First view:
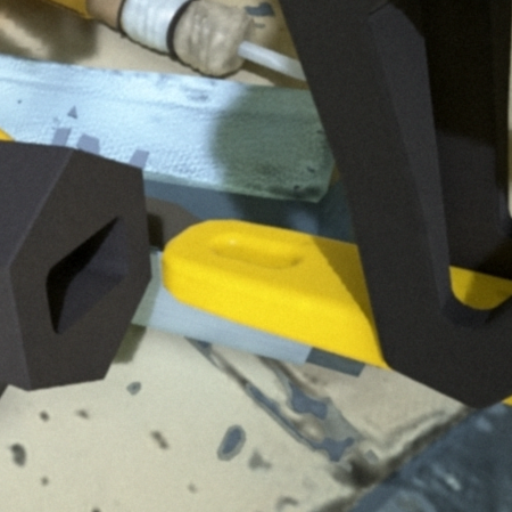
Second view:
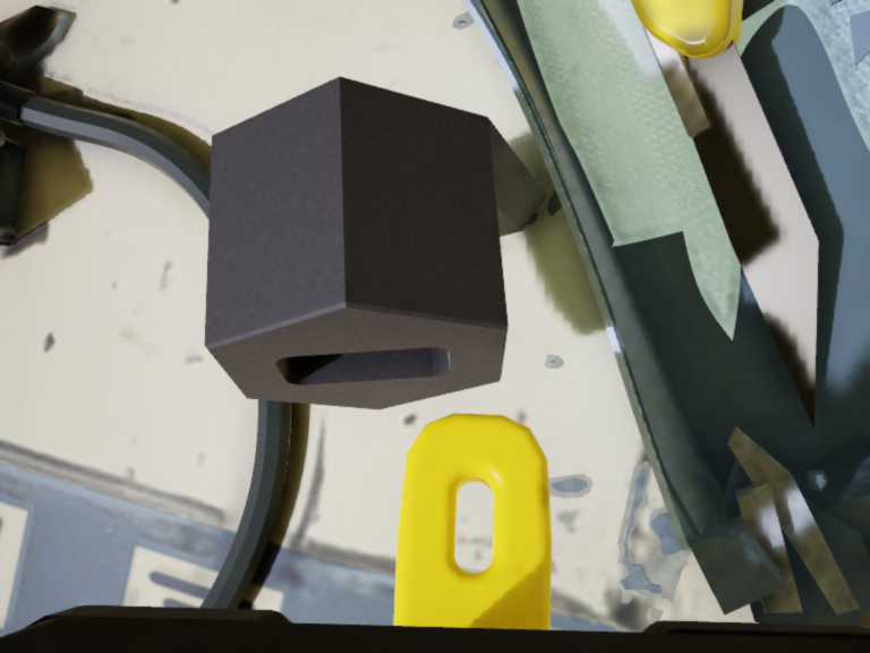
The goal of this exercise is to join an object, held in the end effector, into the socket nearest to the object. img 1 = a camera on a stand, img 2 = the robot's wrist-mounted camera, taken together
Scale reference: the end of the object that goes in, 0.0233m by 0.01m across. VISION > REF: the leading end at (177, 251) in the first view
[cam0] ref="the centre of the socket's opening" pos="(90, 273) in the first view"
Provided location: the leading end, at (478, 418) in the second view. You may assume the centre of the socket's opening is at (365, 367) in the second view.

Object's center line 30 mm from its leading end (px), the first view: (319, 289)
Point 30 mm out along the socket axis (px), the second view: (371, 550)
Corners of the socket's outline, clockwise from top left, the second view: (271, 358), (449, 346), (450, 375), (289, 386)
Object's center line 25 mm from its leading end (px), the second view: (472, 574)
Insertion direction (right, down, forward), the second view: [-0.06, -0.93, 0.36]
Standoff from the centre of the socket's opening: 9 mm
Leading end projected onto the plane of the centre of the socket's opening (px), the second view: (473, 364)
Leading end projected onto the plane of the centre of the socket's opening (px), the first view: (137, 244)
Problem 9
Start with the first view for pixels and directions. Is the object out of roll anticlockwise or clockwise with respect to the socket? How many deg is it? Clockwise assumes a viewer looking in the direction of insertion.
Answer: 0°
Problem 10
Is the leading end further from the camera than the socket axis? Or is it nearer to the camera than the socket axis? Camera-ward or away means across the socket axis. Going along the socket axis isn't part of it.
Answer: Further
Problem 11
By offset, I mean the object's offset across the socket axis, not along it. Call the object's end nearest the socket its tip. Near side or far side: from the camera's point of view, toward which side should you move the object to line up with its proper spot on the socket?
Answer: Near side
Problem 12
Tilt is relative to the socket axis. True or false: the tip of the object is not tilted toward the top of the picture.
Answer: False
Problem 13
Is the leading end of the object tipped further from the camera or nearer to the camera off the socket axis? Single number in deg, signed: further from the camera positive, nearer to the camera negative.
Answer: 5
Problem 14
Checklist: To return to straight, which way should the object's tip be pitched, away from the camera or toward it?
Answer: The tip should be pitched 5° toward the camera.
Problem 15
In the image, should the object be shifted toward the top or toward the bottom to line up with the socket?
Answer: Toward the bottom
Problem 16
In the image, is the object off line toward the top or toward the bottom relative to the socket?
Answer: Toward the top
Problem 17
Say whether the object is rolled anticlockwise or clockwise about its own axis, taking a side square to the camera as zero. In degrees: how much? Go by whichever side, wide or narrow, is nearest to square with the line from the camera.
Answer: Anticlockwise, 33°
